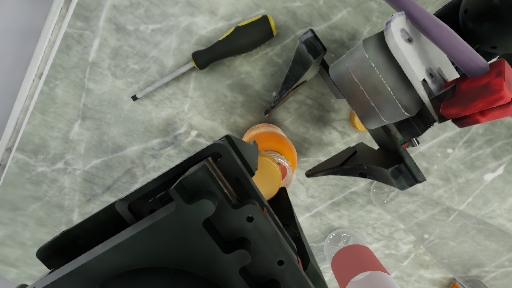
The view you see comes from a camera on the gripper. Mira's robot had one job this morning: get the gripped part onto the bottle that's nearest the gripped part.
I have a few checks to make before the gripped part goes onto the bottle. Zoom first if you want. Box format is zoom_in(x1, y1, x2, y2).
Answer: zoom_in(140, 80, 290, 230)
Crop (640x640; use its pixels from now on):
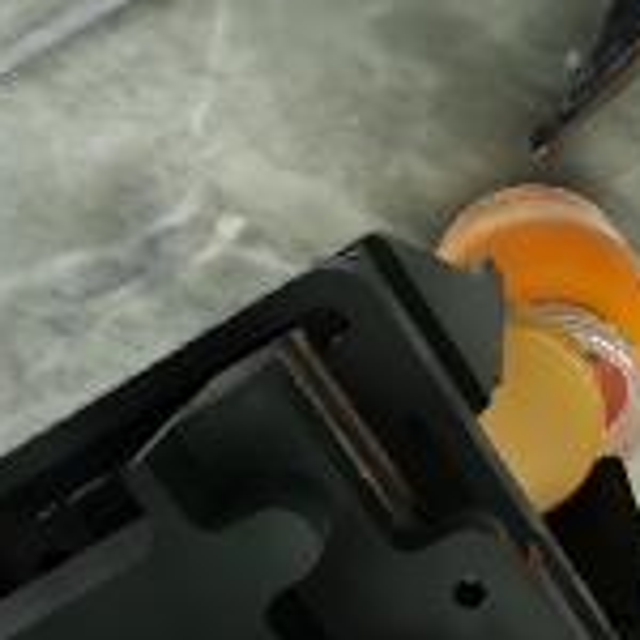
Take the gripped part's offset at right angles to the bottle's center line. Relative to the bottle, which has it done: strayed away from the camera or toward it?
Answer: toward
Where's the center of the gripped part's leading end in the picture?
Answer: [491, 400]
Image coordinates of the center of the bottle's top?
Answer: [562, 421]
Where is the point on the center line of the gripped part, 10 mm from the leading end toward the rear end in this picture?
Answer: [494, 420]
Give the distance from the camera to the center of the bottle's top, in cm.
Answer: 17.1 cm
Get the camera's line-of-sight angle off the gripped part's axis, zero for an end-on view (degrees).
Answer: 20.6°
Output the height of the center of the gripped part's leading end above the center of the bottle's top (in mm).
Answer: 4.6 mm
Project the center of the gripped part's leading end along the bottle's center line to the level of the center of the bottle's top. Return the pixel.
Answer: [491, 391]
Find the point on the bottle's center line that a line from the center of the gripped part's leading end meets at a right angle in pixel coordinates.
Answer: [564, 431]
